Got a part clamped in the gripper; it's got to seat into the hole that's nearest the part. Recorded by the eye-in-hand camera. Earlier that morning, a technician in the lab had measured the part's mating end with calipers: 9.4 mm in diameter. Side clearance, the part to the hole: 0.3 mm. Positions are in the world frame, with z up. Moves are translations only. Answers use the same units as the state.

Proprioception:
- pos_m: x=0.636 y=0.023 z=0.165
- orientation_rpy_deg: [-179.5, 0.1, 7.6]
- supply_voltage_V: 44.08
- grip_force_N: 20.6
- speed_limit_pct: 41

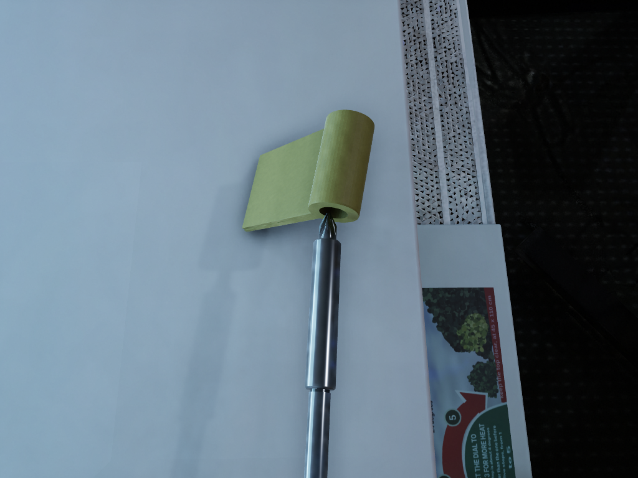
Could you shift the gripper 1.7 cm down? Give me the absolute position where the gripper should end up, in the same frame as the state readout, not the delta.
x=0.636 y=0.023 z=0.148
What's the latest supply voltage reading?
44.08 V
